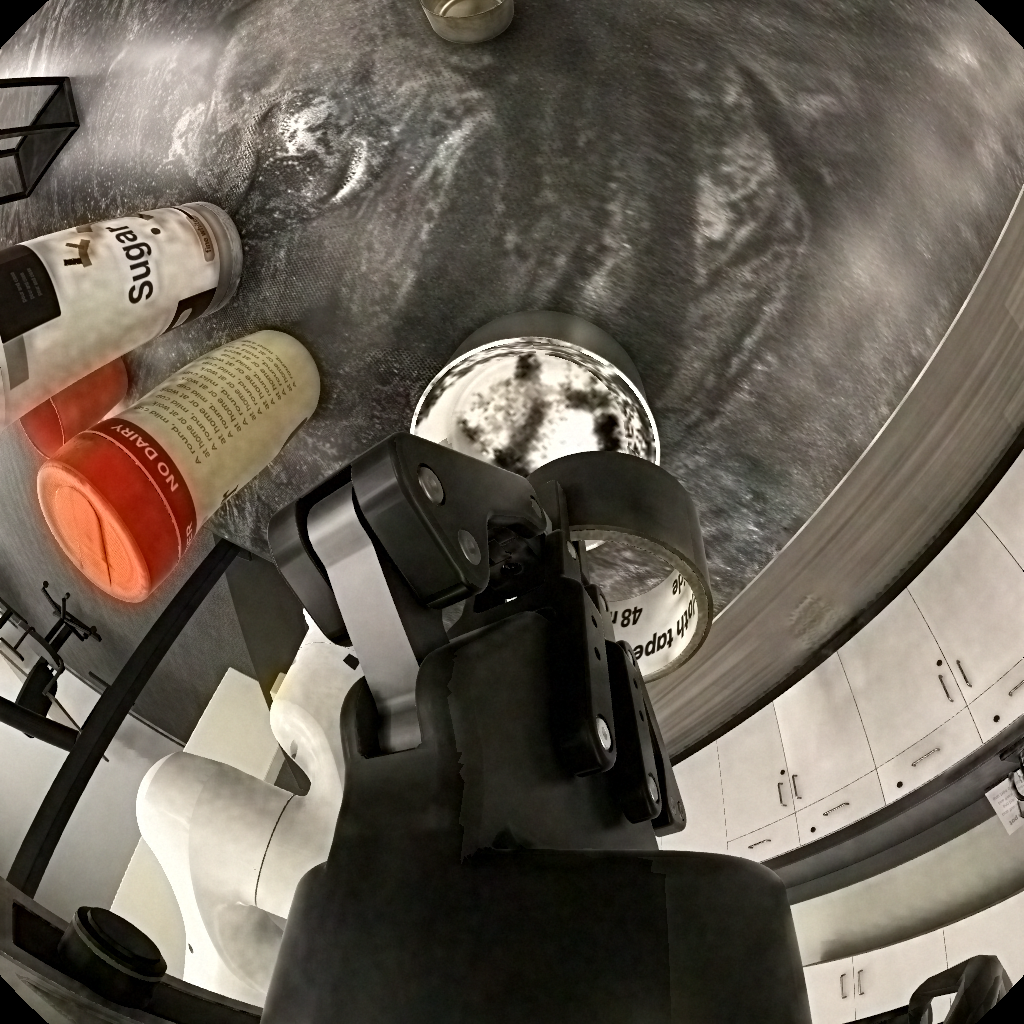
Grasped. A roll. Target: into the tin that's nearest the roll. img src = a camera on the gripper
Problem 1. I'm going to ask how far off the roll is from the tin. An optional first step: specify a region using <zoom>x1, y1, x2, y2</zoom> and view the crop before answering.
<zoom>270, 160, 810, 700</zoom>
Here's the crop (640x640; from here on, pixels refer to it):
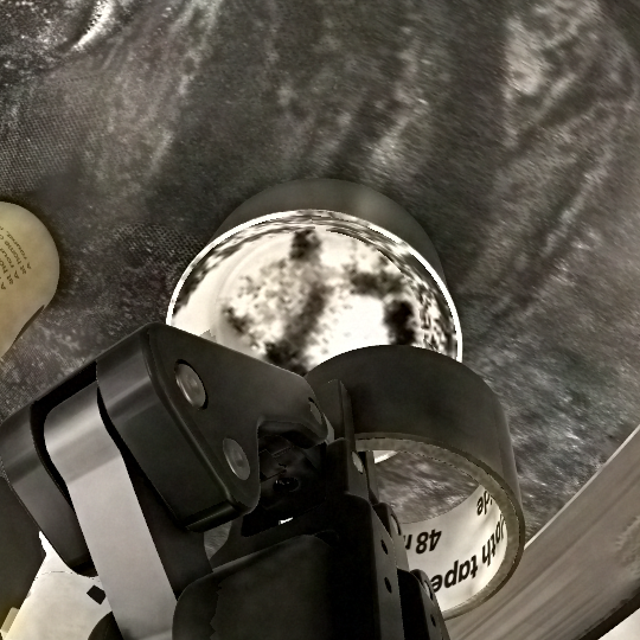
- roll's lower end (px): x=392, y=449
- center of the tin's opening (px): x=311, y=358
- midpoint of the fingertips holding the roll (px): x=322, y=422
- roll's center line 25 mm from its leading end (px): x=389, y=495
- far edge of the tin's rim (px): x=309, y=469
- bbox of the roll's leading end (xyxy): [276, 344, 509, 531]
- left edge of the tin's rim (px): x=171, y=351
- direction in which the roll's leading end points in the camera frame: [0.19, -0.57, 0.80]
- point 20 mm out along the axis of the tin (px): x=306, y=385
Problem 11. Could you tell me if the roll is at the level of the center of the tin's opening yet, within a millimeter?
no
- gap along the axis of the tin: 27 mm
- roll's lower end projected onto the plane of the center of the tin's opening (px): x=391, y=408
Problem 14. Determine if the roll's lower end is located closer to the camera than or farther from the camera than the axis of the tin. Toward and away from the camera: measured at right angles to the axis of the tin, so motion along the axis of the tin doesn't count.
farther
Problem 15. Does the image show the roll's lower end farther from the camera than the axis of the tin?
yes
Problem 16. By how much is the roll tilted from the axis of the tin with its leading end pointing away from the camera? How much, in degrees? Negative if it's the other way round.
0
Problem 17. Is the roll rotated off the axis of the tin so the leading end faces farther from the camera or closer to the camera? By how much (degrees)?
0 degrees
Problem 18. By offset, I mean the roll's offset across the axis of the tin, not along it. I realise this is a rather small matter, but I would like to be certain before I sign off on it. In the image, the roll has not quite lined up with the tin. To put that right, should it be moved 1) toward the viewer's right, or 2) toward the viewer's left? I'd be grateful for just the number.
2
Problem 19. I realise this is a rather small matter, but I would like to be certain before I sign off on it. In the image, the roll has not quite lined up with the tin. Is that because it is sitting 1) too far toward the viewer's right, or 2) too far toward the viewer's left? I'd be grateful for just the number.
1
